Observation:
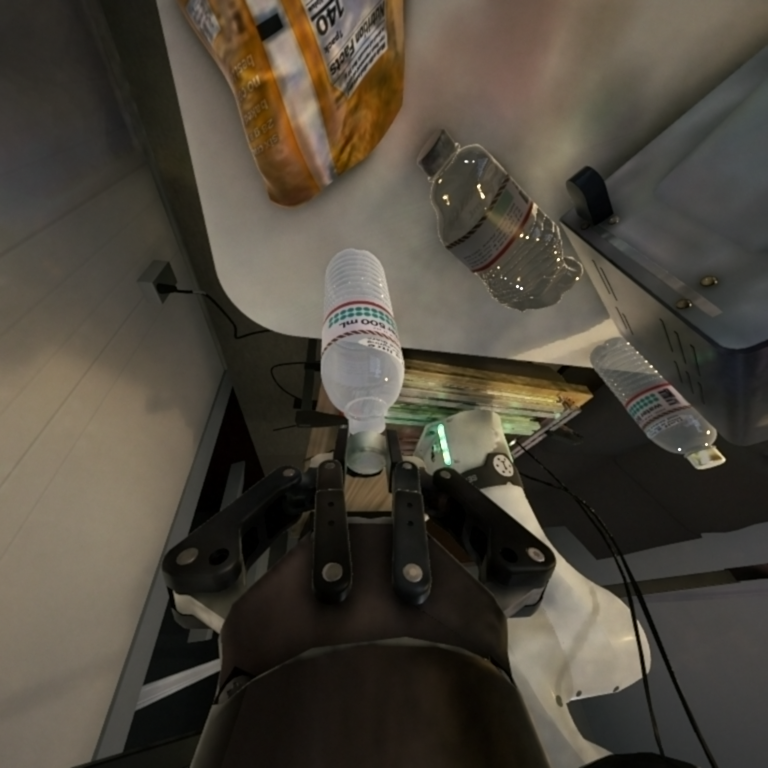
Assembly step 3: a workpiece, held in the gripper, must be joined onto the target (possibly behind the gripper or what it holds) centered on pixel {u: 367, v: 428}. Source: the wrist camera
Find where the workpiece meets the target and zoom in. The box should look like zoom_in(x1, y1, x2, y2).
zoom_in(320, 370, 420, 470)
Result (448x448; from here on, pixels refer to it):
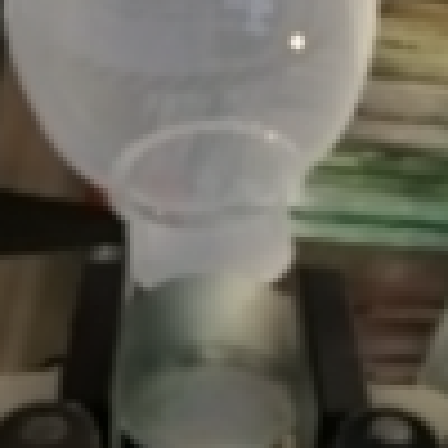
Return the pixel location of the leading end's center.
(213, 334)
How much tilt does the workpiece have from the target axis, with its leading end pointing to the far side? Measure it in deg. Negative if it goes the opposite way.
13
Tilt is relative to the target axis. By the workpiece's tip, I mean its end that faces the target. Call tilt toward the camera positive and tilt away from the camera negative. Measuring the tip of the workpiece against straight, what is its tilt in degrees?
-13°
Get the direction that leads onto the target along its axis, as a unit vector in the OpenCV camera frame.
[-0.11, -0.77, 0.63]
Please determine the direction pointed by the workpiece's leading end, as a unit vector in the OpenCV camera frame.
[-0.02, -0.62, 0.79]
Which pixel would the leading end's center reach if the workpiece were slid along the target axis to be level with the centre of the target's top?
(209, 294)
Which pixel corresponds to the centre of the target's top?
(211, 260)
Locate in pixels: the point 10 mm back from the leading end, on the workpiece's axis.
(211, 390)
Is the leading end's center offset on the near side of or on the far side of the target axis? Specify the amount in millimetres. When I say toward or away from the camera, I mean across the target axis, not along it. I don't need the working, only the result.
10 mm to the far side
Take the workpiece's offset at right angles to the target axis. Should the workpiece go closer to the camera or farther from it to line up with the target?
Closer
